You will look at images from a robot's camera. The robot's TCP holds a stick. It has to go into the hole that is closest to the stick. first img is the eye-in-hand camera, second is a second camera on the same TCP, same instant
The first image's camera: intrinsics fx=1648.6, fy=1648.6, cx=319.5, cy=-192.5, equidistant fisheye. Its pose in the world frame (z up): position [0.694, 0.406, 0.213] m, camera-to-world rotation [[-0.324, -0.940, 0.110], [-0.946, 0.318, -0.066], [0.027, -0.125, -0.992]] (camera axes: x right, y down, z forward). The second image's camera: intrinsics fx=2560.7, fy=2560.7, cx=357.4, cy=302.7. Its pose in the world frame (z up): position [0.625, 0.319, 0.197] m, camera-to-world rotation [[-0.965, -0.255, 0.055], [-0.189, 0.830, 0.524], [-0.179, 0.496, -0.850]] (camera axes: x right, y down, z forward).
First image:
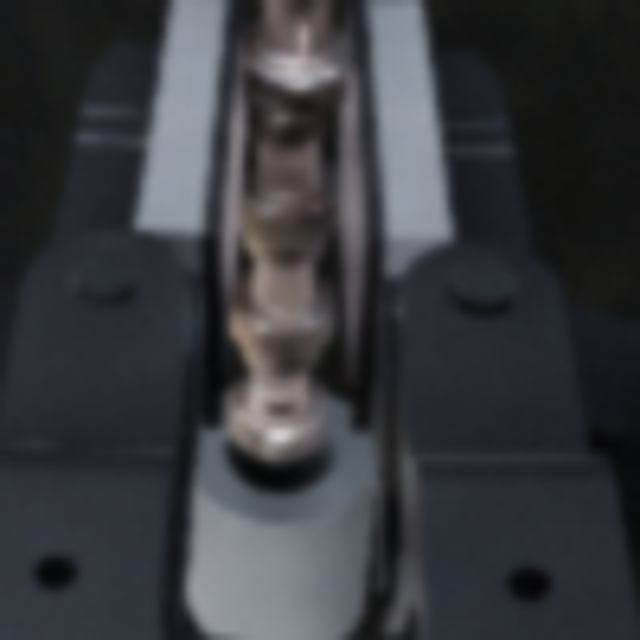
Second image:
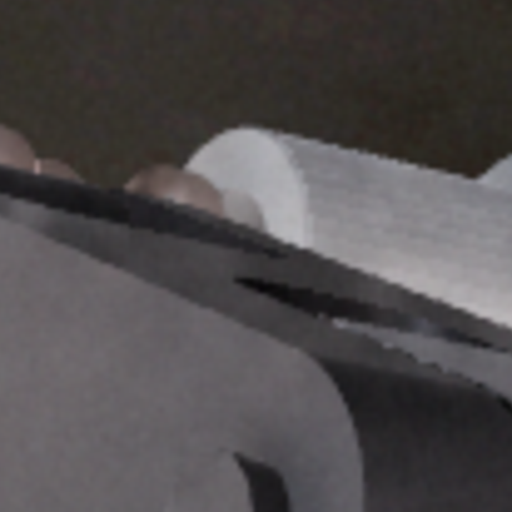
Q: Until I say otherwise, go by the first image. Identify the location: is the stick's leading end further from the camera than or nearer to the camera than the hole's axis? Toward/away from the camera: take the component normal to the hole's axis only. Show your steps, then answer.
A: The first image: leading end at [278, 430], hole at [280, 451]
The second image: leading end at [193, 249], hole at [221, 265]
Let g be the gap along the axis, d the offset away from the first image's camera, and s the offset to the right in the first image
s ≈ -0.3 mm
In the first image it looks 2.4 mm out along the axis: 0.65 g + 0.76 d = 2.4
In the second image it looks -0.8 mm across the axis (down is positive): -0.64 d - 0.77 s = -0.8
Solving: g = 1.8 mm, d = 1.6 mm
Answer: further

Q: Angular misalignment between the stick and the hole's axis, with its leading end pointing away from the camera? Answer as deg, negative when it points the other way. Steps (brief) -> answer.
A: If it were straight, the stick would be seen about 41° from end-on
It's seen about 43° from end-on
Its rear end leans 43 - 41 = 2° further from the camera, so its leading end points nearer to the camera
Answer: -2
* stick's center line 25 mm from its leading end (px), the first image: [283, 268]
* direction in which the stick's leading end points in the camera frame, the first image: [-0.04, 0.90, 0.43]
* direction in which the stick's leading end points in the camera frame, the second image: [0.80, 0.17, 0.57]
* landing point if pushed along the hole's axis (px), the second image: [212, 253]
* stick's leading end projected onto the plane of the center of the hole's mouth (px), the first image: [277, 440]
